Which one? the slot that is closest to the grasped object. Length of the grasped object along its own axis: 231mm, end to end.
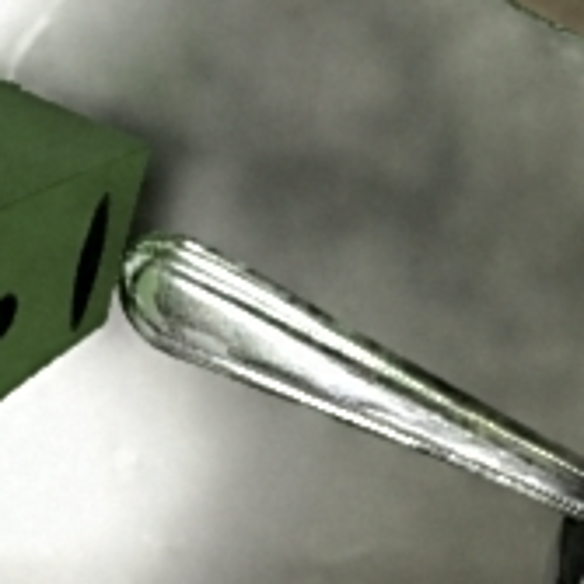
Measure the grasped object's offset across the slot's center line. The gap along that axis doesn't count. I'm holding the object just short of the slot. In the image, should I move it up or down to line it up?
down
